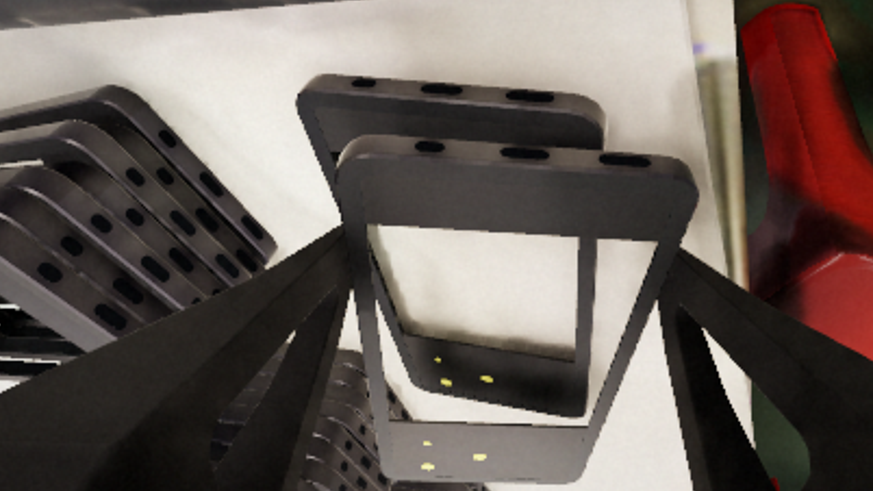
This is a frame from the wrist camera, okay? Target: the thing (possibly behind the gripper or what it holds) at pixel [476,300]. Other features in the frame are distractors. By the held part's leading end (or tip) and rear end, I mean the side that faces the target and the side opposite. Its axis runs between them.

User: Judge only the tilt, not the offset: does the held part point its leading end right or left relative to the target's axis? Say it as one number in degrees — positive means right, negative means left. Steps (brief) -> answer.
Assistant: Leading end at (497, 353)
10 mm back along its center line: (496, 386)
If it were straight, that would be at (489, 386)
The difference has a component of 6.6 px right
At about 3.5 px/mm, that's 6.6 / 3.5 = 1.9 mm
Its rear end leans asin(1.9 / 10) = 11° that way, so its leading end points left
Final answer: -11
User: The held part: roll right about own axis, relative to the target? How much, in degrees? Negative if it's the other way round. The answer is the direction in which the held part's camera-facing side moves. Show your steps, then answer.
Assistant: Across its leading end, its midline runs from (369, 347) to (620, 358)
Matched to the target, that would run from (372, 357) to (623, 349)
So it's rolled about 8° right
Final answer: +8
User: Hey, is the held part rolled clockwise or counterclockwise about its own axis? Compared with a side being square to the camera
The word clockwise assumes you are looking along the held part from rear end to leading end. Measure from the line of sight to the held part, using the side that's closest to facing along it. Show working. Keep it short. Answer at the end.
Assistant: Across its leading end, its midline runs from (369, 347) to (620, 358)
Square to the camera, that would run from (370, 351) to (621, 355)
So it's rolled about 3° clockwise
Final answer: clockwise
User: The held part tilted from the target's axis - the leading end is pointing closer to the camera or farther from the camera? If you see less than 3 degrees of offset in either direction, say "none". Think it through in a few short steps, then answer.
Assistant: If it were straight, the held part would be seen about 65° from end-on
It's seen about 60° from end-on
Its rear end leans 65 - 60 = 5° closer to the camera, so its leading end points farther from the camera
Final answer: farther
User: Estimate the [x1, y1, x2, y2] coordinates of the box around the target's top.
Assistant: [282, 85, 608, 422]
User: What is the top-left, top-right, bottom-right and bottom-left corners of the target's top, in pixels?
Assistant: (282, 85), (608, 112), (586, 422), (412, 390)
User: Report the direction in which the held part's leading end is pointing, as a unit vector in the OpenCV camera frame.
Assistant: [-0.01, -0.62, 0.78]
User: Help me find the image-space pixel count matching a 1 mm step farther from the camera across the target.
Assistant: 1.6
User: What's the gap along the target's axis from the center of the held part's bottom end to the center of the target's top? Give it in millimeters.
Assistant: 15.6 mm
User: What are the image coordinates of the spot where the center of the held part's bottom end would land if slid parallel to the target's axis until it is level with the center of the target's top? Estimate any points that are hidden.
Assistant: (508, 307)
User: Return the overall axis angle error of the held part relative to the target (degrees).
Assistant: 12 degrees
